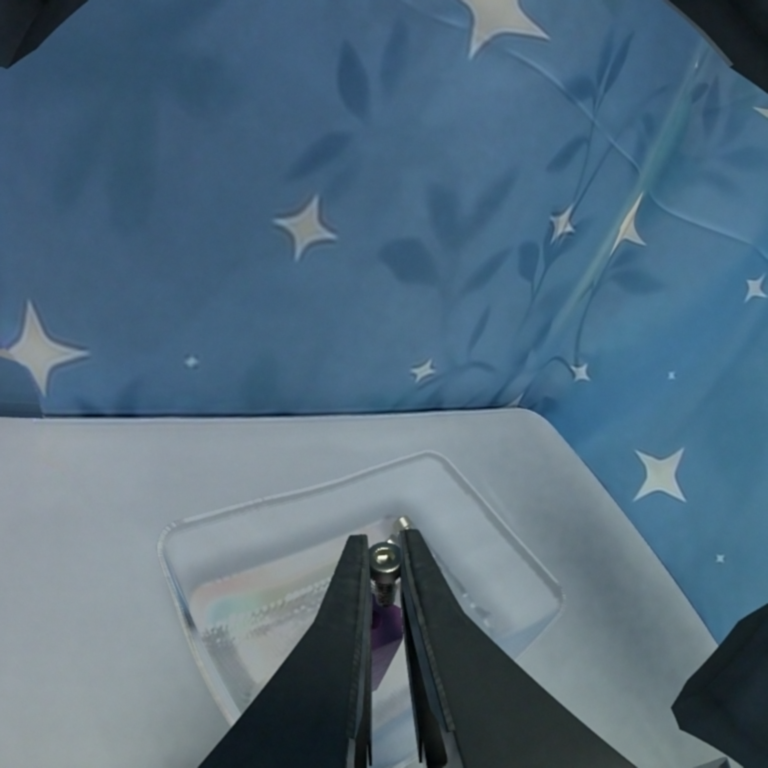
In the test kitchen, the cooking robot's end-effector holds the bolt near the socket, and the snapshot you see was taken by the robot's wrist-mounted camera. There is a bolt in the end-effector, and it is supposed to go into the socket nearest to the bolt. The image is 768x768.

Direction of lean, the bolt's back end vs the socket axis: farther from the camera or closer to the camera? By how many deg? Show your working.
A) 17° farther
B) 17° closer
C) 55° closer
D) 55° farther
Leading end at (385, 599)
20 mm back along its center line: (384, 569)
If it were straight, that would be at (401, 556)
The difference has a component of 14.4 px closer to the camera
At about 2.48 px/mm, that's 14.4 / 2.48 = 5.8 mm
Its back end leans asin(5.8 / 20) = 17° that way, so its leading end points farther from the camera
Answer: B
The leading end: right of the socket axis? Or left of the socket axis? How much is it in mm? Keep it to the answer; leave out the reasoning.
right, 2.7 mm
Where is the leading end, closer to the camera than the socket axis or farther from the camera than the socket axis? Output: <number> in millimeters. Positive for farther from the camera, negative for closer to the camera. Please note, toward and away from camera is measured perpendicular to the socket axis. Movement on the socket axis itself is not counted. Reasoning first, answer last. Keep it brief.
Leading end at (385, 599), socket at (369, 619)
Gap along the axis ≈ 5.4 mm
Pushed straight in, it lands at (381, 609)
Its miss has a component of 12.8 px farther from the camera
Scale that way ≈ 2.4 px/mm
Offset = 12.8 / 2.4 = 5.3 mm
Answer: 5.3
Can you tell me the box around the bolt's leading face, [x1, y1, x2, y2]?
[375, 591, 395, 608]
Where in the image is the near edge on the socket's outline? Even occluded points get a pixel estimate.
(365, 628)
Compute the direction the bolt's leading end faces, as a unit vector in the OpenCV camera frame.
[0.01, 0.84, 0.55]
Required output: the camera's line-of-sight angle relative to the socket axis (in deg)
37°
